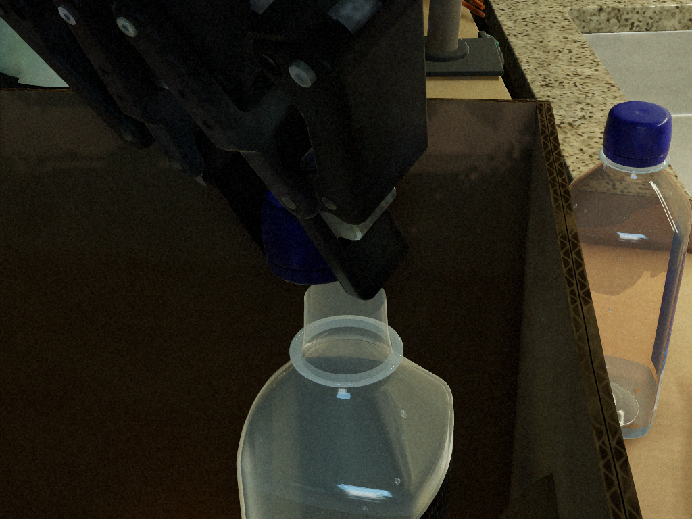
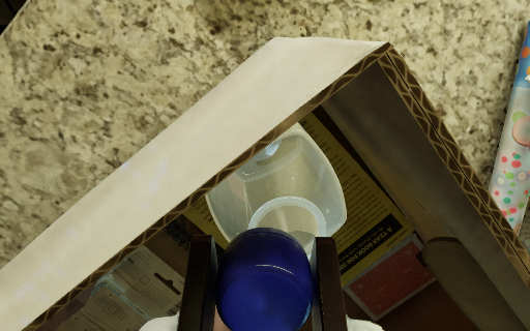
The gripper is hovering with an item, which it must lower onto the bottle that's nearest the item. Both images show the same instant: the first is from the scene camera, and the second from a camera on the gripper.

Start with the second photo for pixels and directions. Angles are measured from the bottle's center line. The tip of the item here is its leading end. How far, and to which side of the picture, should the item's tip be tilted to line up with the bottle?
6° to the left
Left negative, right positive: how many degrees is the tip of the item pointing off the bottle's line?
6°
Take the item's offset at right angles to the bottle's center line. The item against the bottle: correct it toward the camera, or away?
away
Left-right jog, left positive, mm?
-11 mm
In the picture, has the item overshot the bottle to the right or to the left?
It has overshot to the left.
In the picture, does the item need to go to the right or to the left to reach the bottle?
It needs to go to the right.
